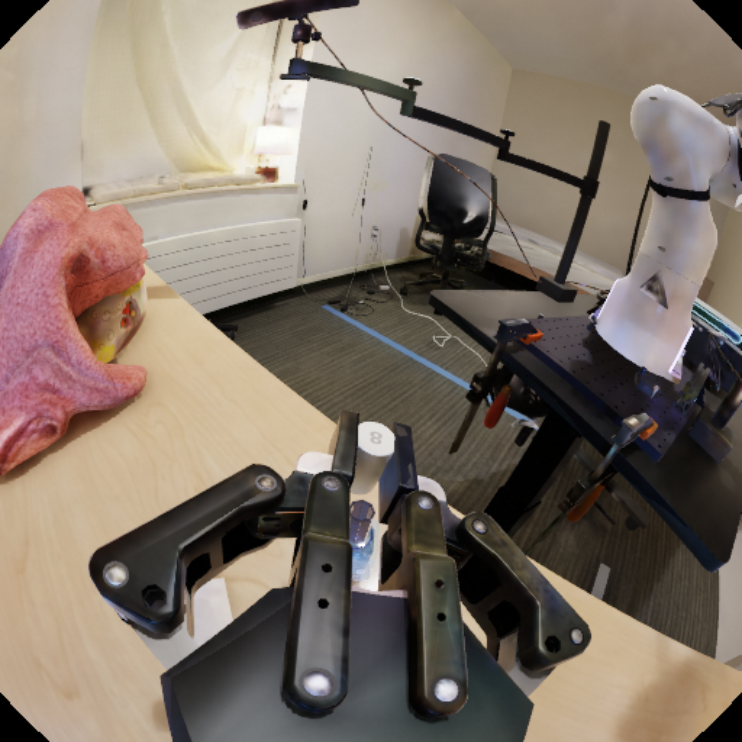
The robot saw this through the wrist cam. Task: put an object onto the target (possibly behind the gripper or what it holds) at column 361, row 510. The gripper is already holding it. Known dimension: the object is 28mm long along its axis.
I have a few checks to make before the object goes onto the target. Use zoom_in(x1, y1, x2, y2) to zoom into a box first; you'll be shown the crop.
zoom_in(280, 370, 440, 530)
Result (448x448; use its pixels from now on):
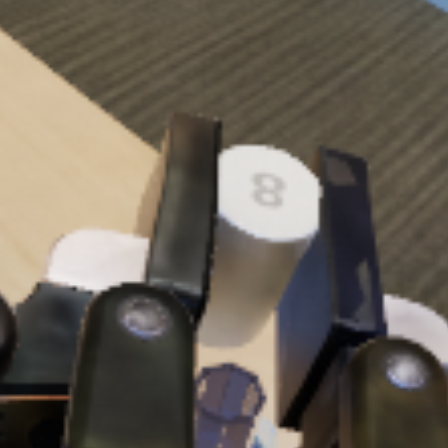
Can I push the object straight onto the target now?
No. Swing the object's upper end 8.5 deg to the left, pivoting on its lower end. Move the object 6 mm to the right. Then guide it straight on.
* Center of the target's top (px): (227, 393)
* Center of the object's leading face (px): (214, 301)
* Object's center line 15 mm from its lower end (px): (241, 244)
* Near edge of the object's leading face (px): (202, 346)
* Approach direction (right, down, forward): [-0.16, 0.81, 0.57]
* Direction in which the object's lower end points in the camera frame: [-0.30, 0.76, 0.58]
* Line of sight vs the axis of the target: 32.0 deg
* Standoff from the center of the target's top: 25 mm
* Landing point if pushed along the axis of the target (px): (196, 383)
